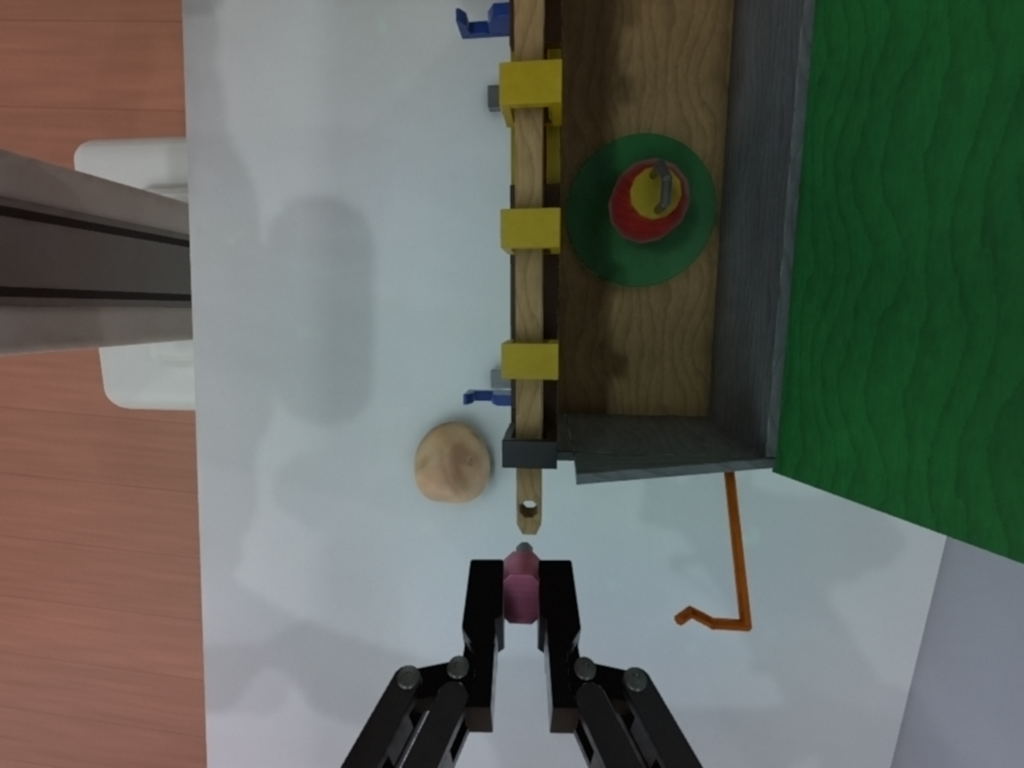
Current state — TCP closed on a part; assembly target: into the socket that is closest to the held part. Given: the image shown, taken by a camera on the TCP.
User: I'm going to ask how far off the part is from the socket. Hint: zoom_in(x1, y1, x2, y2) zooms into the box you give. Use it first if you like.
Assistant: zoom_in(460, 480, 600, 620)
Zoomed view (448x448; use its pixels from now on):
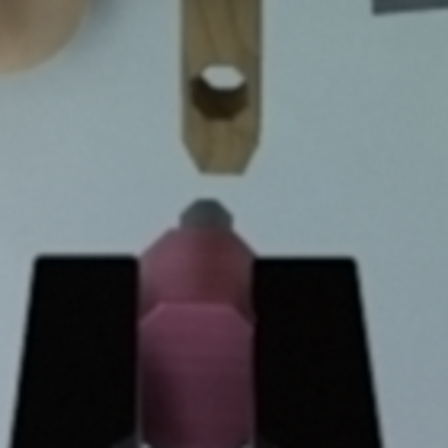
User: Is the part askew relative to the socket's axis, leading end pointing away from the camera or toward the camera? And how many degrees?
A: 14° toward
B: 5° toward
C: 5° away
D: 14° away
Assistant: C
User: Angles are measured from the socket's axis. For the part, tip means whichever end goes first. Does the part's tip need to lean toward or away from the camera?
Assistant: It needs to lean toward the camera.
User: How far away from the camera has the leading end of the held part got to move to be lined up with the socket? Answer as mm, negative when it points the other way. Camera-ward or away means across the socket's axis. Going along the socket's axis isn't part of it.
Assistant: 0.3
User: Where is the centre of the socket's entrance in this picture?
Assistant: (220, 93)
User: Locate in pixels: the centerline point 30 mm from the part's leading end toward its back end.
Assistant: (195, 369)
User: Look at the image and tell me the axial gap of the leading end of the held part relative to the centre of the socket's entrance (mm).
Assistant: 26.9 mm
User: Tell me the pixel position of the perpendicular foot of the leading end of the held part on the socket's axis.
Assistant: (201, 210)
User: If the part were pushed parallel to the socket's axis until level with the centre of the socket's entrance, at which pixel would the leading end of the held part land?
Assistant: (225, 91)
